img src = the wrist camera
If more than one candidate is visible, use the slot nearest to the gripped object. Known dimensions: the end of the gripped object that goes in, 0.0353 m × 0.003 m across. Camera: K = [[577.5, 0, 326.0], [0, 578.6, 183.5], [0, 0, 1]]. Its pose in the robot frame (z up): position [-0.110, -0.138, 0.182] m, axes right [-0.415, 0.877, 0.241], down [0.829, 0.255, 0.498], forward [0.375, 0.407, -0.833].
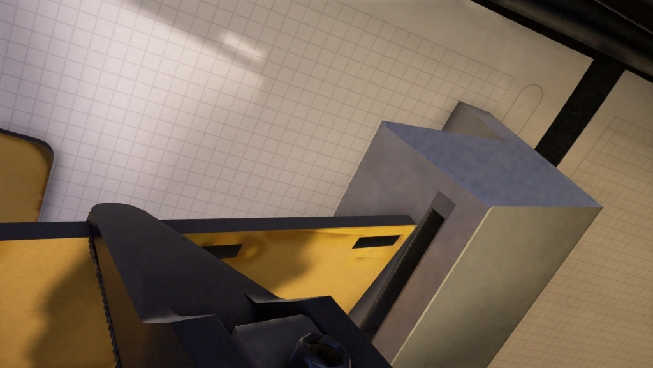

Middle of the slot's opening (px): (399, 278)
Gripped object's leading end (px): (372, 273)
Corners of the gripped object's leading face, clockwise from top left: (411, 214), (418, 224), (338, 325), (332, 315)
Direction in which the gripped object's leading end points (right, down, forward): [0.72, 0.02, 0.69]
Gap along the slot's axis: 3.1 mm
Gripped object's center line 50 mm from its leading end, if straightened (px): (183, 296)
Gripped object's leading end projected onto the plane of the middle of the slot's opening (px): (381, 272)

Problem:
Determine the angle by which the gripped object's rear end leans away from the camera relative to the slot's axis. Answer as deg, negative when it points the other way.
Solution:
2

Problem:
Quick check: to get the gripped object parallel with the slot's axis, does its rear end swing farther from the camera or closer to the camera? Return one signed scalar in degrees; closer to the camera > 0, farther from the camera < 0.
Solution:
2

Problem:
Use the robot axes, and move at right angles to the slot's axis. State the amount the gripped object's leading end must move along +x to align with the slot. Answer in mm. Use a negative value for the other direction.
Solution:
-2.3

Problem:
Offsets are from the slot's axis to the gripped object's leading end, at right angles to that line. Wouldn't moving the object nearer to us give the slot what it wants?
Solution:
Yes

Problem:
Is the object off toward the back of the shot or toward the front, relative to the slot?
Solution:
Toward the back

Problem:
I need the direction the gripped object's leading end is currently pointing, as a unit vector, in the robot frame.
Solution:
[-0.02, 0.92, -0.39]

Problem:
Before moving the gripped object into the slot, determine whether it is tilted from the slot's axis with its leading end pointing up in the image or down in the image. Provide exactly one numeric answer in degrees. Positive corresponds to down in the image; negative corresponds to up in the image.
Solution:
0

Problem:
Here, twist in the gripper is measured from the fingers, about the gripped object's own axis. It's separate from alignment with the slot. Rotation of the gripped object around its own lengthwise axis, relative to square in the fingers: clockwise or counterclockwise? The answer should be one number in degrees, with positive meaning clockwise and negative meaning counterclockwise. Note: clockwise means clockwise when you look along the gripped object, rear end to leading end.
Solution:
9

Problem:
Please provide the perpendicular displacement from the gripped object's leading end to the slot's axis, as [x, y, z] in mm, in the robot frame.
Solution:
[-2.3, 2.0, 4.4]

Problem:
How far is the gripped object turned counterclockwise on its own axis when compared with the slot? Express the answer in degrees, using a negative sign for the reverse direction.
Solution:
-9

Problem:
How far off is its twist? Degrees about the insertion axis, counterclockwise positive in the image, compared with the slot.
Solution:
-9
